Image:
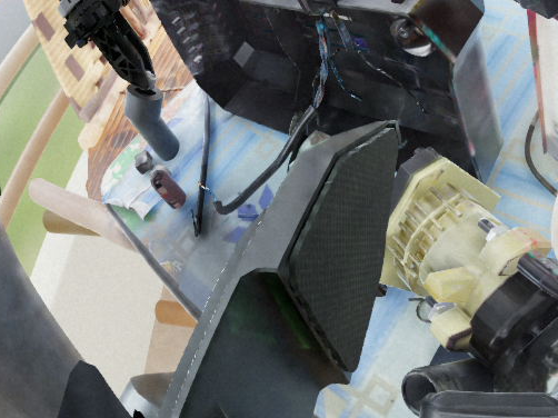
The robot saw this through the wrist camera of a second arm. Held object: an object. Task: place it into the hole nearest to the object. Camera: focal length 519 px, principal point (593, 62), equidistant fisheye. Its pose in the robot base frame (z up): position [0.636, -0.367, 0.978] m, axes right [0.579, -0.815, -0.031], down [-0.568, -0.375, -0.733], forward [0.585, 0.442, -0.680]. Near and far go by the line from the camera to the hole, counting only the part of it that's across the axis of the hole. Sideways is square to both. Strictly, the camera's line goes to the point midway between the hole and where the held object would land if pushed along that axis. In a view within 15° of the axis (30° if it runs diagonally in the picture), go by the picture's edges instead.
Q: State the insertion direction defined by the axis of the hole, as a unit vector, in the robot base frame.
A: [-0.70, 0.00, -0.72]
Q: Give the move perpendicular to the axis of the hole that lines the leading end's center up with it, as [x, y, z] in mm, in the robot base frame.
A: [1.5, -1.9, -1.4]
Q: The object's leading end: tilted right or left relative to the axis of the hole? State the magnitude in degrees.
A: Left, 4°
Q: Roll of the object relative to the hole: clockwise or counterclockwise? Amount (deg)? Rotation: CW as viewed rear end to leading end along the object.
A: Can't tell exactly from this view: somewhere between 17° clockwise and 13° counterclockwise. A closer look or another angle would help.
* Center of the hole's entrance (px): (145, 91)
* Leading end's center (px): (143, 85)
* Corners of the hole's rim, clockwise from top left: (132, 88), (145, 85), (157, 93), (145, 97)
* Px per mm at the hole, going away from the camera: 0.4
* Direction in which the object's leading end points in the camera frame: [-0.43, 0.90, 0.04]
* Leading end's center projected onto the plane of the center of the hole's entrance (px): (143, 90)
